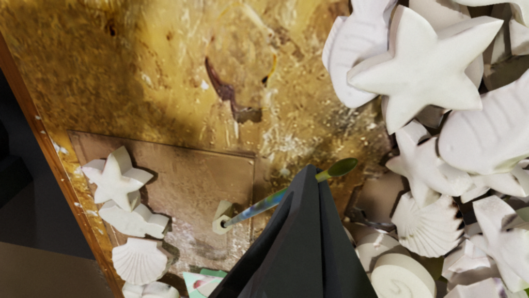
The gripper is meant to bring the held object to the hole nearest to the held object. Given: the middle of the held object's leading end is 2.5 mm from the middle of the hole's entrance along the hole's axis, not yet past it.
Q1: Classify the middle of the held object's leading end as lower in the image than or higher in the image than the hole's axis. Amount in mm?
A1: lower, 1.5 mm
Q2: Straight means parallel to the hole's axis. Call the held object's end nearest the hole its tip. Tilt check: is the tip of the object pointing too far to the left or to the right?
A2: left
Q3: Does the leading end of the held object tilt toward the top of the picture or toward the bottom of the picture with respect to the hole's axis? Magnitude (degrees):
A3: down, 3°
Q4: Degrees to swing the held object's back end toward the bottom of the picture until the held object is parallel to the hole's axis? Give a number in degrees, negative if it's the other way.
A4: 3
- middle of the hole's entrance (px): [224, 223]
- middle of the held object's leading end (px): [225, 225]
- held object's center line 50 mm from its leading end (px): [241, 217]
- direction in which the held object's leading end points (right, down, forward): [-0.36, 0.34, 0.87]
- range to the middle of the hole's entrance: 29.2 cm
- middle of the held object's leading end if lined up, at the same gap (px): [225, 223]
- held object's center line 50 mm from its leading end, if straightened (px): [236, 220]
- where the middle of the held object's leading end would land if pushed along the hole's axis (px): [225, 225]
